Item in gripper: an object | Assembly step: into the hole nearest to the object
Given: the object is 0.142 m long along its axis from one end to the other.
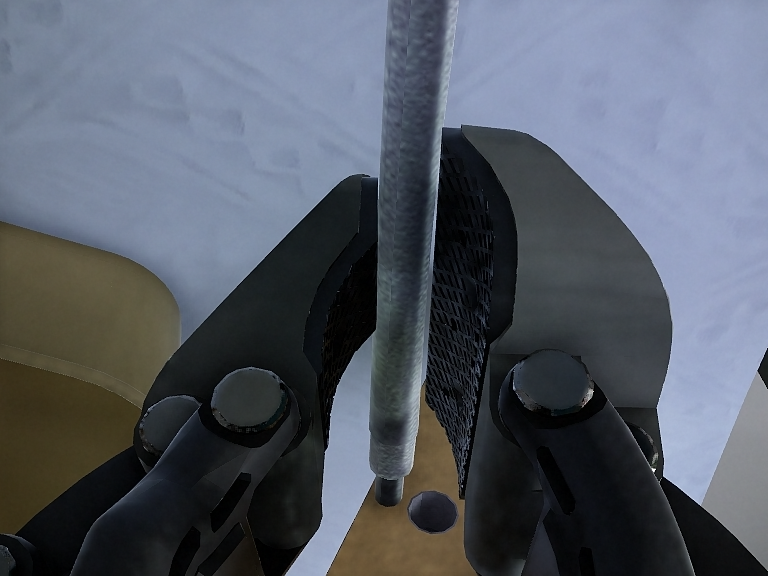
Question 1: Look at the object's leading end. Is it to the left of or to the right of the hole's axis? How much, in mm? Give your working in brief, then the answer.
Leading end at [388, 495], hole at [432, 511]
Gap along the axis ≈ 1.9 mm
Pushed straight in, it lands at [387, 501]
Its miss has a component of 46.2 px left
Scale that way ≈ 4.65 px/mm
Offset = 46.2 / 4.65 = 9.9 mm
Answer: 9.9 mm left
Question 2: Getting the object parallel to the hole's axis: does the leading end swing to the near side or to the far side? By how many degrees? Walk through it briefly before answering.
If it were straight, the object would be seen about 37° from end-on
It's seen about 39° from end-on
Its tail end leans 39 - 37 = 2° to the far side, so its leading end points to the near side
Answer: 2° to the far side
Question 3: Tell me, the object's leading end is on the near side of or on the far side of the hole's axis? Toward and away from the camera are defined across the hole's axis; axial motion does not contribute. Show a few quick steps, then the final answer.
Leading end at [388, 495], hole at [432, 511]
Gap along the axis ≈ 1.9 mm
Pushed straight in, it lands at [387, 501]
Its miss has a component of 3.5 px to the far side
Scale that way ≈ 3.88 px/mm
Offset = 3.5 / 3.88 = 0.9 mm
Answer: Far side
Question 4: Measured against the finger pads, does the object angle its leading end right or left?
Left
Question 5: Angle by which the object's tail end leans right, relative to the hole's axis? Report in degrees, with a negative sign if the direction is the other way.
-1
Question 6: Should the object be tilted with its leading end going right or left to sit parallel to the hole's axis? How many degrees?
1° left
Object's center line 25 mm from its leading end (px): [394, 412]
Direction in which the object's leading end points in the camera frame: [-0.05, 0.81, 0.59]
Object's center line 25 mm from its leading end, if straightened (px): [396, 417]
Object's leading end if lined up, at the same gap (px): [433, 506]
